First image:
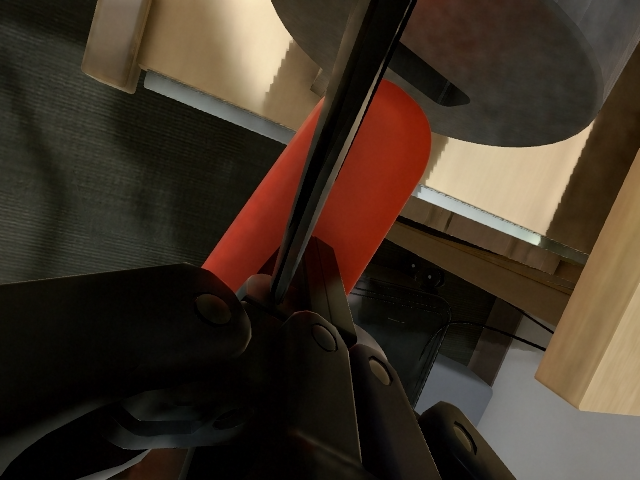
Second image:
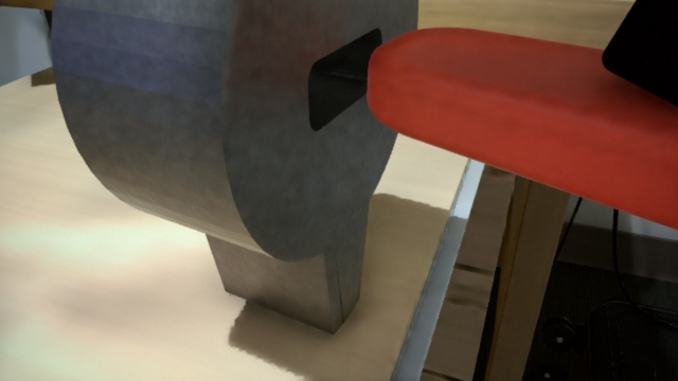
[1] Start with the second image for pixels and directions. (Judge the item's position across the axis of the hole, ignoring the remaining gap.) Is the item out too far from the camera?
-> No
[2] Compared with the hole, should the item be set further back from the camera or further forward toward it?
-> Further back
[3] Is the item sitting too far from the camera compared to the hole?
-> No
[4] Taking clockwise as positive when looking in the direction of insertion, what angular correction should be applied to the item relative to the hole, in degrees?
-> 2°
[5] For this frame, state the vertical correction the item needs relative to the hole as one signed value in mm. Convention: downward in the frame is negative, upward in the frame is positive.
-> -3.8 mm
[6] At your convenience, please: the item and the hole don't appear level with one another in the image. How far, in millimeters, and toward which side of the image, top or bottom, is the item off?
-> Toward the top, 3.8 mm
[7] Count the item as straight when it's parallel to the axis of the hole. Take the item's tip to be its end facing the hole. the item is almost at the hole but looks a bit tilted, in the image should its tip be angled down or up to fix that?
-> its tip should be angled down.
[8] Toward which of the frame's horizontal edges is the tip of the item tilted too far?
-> Toward the top edge
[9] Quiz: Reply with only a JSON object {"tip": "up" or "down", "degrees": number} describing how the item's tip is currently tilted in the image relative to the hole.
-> {"tip": "up", "degrees": 4}
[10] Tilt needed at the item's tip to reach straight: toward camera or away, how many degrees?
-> Toward, 6°
